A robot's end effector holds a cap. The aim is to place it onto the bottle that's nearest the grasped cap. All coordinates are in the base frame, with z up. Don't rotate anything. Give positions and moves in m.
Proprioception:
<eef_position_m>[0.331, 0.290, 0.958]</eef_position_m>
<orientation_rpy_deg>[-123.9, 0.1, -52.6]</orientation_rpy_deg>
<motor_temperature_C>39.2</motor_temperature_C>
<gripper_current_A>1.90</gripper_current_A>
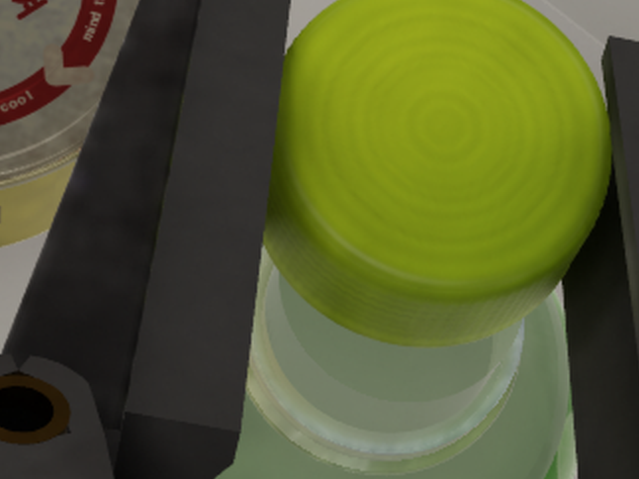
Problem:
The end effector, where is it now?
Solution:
[0.331, 0.290, 0.958]
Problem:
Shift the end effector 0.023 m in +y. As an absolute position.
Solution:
[0.331, 0.313, 0.958]
